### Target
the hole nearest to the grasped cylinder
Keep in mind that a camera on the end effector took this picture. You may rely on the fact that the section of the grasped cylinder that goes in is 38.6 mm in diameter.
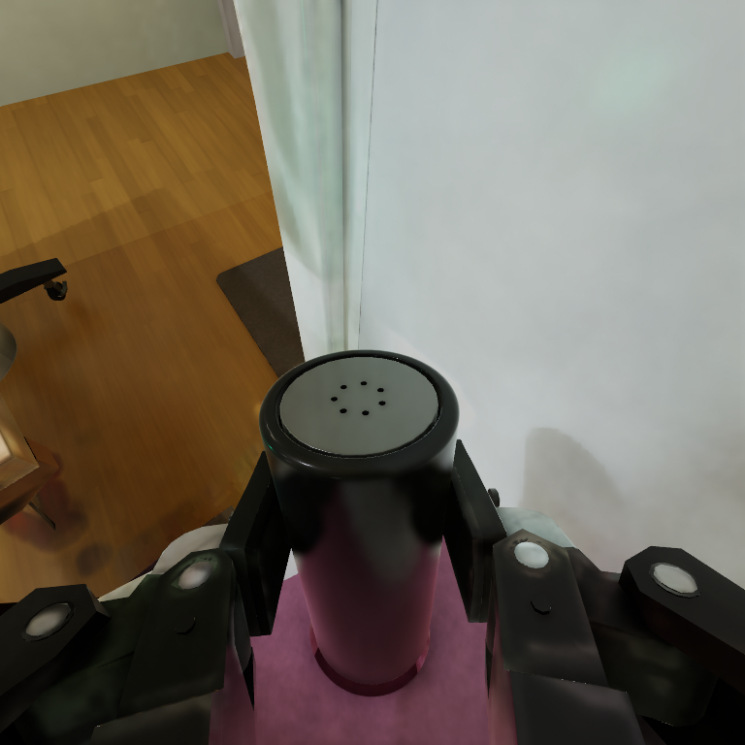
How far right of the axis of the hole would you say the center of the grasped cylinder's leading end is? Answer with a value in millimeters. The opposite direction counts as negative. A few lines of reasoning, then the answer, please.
Leading end at (371, 615), hole at (370, 624)
Gap along the axis ≈ 4.6 mm
Pushed straight in, it lands at (371, 622)
Its miss has a component of 0.7 px right
Scale that way ≈ 3.01 px/mm
Offset = 0.7 / 3.01 = 0.2 mm
=> 0.2
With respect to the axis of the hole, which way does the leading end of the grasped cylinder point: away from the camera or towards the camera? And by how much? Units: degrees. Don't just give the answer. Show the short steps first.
If it were straight, the grasped cylinder would be seen about 29° from end-on
It's seen about 25° from end-on
Its tail end leans 29 - 25 = 4° towards the camera, so its leading end points away from the camera
=> 4° away
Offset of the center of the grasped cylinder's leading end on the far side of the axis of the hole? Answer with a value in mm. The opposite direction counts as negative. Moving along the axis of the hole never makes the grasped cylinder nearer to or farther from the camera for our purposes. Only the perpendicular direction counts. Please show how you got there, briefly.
Leading end at (371, 615), hole at (370, 624)
Gap along the axis ≈ 4.6 mm
Pushed straight in, it lands at (371, 622)
Its miss has a component of 1.7 px away from the camera
Scale that way ≈ 3.13 px/mm
Offset = 1.7 / 3.13 = 0.5 mm
=> 0.5
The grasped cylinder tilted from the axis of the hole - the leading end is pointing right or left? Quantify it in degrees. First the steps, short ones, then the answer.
Leading end at (371, 615)
50 mm back along its center line: (366, 520)
If it were straight, that would be at (384, 509)
The difference has a component of 16.1 px left
At about 3.83 px/mm, that's 16.1 / 3.83 = 4.2 mm
Its tail end leans asin(4.2 / 50) = 5° that way, so its leading end points right
=> 5° right
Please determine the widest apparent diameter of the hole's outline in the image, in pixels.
128
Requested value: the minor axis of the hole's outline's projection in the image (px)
119
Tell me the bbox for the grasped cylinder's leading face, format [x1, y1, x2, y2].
[314, 560, 429, 684]
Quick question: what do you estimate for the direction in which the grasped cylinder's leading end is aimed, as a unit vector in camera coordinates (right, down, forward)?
[0.03, 0.83, 0.56]
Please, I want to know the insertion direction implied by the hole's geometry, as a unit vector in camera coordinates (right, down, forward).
[-0.07, 0.86, 0.50]
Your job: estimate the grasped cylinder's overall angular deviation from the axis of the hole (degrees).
7
